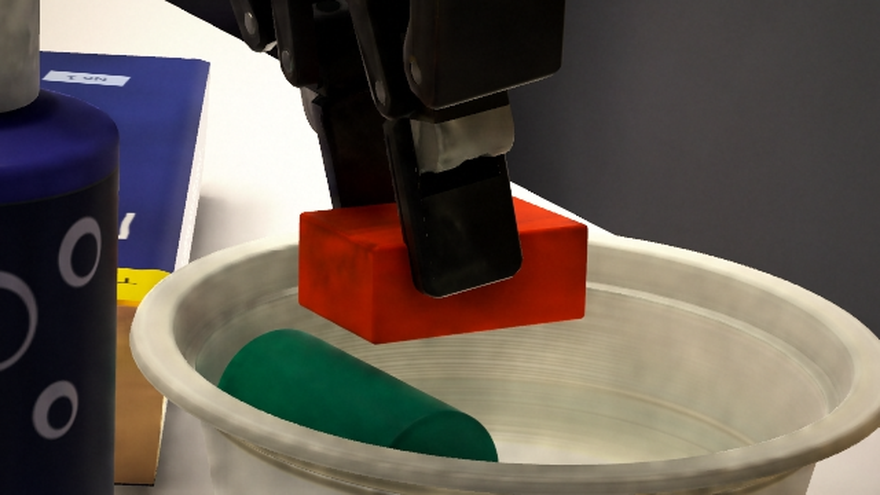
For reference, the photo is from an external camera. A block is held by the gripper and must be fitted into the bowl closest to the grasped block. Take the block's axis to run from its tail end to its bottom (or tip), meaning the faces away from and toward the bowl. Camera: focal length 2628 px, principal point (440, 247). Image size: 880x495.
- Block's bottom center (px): (440, 312)
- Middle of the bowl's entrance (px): (513, 334)
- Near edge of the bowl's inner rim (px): (511, 463)
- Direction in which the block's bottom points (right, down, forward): [-0.02, 0.97, 0.25]
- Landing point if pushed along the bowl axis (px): (439, 328)
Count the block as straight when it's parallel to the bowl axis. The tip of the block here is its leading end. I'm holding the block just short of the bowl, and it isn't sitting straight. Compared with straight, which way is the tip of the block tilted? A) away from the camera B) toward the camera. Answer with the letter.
B
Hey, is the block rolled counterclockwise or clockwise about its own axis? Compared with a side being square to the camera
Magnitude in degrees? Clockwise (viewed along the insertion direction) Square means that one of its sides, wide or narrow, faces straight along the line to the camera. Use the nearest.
Counterclockwise, 28°
